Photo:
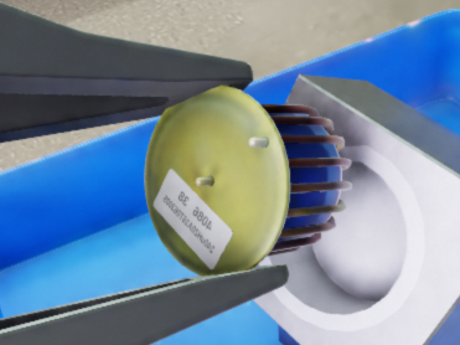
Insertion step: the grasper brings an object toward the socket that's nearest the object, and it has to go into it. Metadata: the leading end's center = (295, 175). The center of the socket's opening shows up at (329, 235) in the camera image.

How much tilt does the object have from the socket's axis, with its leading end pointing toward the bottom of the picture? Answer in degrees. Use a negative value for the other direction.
0
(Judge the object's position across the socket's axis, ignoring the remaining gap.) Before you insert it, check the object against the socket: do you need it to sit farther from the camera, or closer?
Closer
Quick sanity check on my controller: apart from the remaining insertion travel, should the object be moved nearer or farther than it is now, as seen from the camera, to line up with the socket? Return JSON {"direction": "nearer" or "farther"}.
{"direction": "nearer"}
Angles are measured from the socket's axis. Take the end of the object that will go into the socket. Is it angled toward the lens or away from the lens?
Toward the lens
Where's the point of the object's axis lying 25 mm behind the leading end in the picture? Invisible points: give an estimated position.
(212, 182)
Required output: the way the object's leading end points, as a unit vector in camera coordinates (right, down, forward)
[0.78, -0.09, 0.62]
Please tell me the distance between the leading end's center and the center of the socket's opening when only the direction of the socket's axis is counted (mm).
8.1 mm
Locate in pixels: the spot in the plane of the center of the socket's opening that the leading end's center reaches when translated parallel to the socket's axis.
(317, 174)
